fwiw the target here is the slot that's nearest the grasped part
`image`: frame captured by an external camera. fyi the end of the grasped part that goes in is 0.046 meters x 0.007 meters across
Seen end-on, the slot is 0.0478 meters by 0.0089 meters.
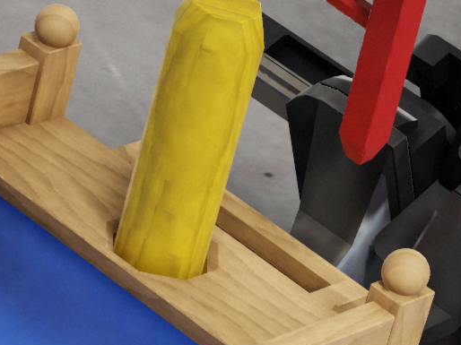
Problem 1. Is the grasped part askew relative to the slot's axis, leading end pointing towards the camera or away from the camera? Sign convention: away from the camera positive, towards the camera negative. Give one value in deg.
7
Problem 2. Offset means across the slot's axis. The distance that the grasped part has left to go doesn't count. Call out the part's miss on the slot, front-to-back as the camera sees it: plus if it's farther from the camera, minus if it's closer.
-4 mm
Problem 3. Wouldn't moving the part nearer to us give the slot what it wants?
No
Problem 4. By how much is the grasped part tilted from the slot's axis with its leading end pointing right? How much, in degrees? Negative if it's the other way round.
2
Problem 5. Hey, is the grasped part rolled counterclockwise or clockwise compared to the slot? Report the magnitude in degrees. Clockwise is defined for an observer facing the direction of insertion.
1° counterclockwise
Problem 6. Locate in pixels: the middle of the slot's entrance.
(235, 220)
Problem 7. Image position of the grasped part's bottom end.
(284, 104)
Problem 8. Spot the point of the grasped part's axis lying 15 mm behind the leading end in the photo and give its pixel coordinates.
(300, 40)
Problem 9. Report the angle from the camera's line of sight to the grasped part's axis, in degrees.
55
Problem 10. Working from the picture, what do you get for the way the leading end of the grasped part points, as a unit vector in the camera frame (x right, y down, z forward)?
[-0.17, 0.76, 0.63]
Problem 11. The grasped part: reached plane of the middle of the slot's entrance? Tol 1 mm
no
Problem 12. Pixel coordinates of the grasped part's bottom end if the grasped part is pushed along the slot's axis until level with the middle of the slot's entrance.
(247, 234)
